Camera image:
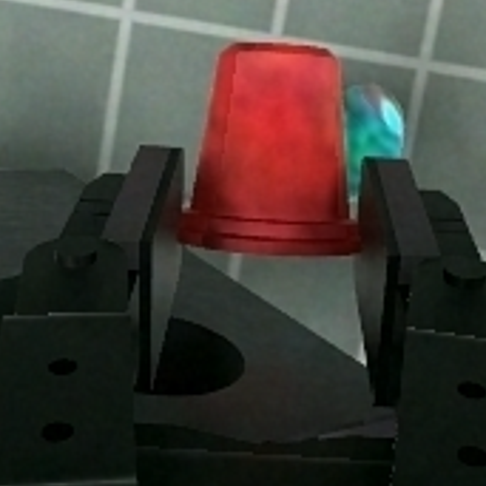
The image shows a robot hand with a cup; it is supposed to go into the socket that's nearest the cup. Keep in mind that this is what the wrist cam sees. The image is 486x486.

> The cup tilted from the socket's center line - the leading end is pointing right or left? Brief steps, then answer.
Leading end at (267, 243)
30 mm back along its center line: (278, 57)
If it were straight, that would be at (300, 60)
The difference has a component of 20.8 px left
At about 6.34 px/mm, that's 20.8 / 6.34 = 3.3 mm
Its tail end leans asin(3.3 / 30) = 6° that way, so its leading end points right
Final answer: Right
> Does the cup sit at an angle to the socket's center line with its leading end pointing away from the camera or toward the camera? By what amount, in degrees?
Toward, 11°
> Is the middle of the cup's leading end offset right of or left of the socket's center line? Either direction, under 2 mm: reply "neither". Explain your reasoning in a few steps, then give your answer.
Leading end at (267, 243), socket at (152, 350)
Gap along the axis ≈ 21.3 mm
Pushed straight in, it lands at (245, 366)
Its miss has a component of 94.7 px right
Scale that way ≈ 6.1 px/mm
Offset = 94.7 / 6.1 = 15.5 mm
Final answer: Right
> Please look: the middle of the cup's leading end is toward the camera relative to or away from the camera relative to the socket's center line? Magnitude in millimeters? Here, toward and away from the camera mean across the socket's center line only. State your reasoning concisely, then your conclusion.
Leading end at (267, 243), socket at (152, 350)
Gap along the axis ≈ 21.3 mm
Pushed straight in, it lands at (245, 366)
Its miss has a component of 0.6 px toward the camera
Scale that way ≈ 2.6 px/mm
Offset = 0.6 / 2.6 = 0.2 mm
Final answer: Toward, 0.2 mm
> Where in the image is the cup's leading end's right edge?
(361, 249)
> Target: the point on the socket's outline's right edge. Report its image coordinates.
(245, 366)
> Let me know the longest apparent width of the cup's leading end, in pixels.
188 px
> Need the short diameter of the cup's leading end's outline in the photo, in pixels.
21 px
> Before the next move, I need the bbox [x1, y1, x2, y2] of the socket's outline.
[57, 311, 245, 396]
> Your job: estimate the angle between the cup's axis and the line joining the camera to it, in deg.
84°
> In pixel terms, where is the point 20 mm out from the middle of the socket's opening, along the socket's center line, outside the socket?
(171, 234)
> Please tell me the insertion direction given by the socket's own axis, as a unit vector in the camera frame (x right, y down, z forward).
[-0.17, 0.97, 0.18]
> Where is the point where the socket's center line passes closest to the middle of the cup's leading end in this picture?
(172, 227)
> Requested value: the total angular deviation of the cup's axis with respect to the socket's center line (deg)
13°
